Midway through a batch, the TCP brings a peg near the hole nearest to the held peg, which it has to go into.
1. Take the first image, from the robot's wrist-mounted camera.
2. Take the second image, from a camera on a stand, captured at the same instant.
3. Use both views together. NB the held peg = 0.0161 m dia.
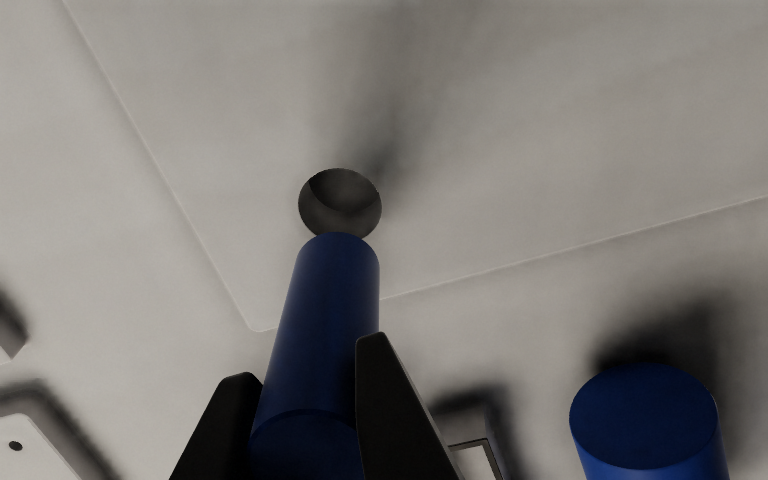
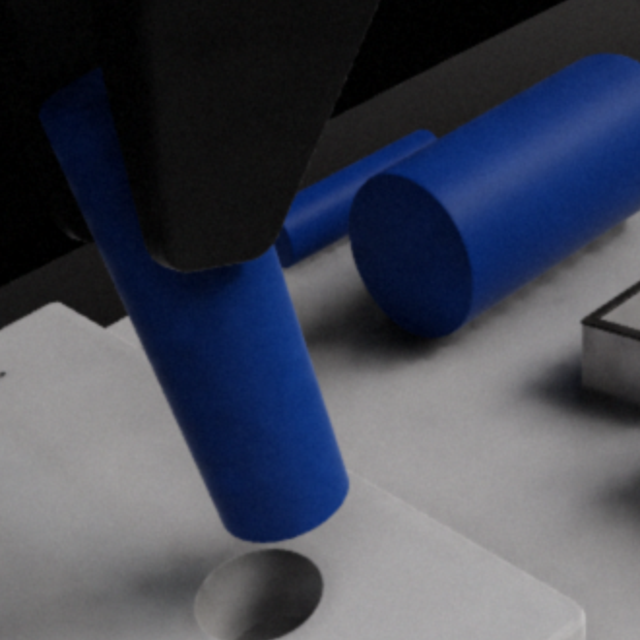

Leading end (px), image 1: (337, 268)
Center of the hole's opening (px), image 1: (340, 207)
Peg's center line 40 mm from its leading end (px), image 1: (318, 410)
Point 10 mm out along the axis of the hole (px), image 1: (334, 231)
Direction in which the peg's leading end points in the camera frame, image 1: [0.00, -0.44, 0.90]
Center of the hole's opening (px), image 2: (257, 593)
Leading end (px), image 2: (284, 499)
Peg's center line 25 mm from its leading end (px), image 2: (215, 319)
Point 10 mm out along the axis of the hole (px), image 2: (238, 537)
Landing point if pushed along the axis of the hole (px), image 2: (305, 572)
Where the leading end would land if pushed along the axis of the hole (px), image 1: (343, 236)
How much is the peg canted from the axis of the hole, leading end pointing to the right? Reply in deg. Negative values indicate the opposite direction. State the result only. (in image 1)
-1
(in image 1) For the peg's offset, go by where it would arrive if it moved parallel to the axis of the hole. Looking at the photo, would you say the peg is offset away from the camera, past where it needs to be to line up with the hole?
Yes
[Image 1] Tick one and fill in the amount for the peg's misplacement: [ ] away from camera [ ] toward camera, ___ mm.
Away from camera, 6.5 mm
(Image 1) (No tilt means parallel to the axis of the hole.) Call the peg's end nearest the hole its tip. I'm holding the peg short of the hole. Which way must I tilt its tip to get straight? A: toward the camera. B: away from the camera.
A
